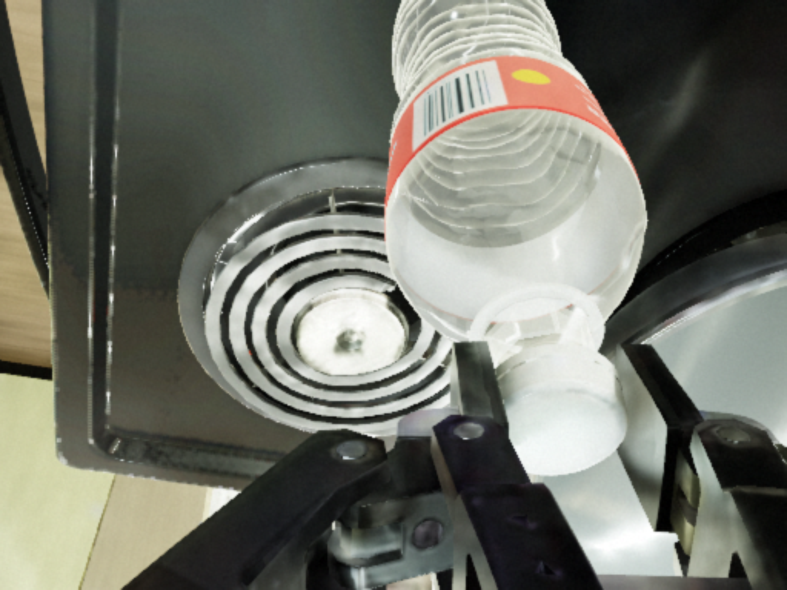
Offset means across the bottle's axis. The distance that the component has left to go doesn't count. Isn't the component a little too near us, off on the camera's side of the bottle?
No
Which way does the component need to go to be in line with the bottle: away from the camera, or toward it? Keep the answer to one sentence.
It needs to go toward the camera.
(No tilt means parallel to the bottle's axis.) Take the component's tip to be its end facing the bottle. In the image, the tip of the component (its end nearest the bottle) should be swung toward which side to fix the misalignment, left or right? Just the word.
left
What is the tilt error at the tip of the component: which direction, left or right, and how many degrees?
Right, 2°
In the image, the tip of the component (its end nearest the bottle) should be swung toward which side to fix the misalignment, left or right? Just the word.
left
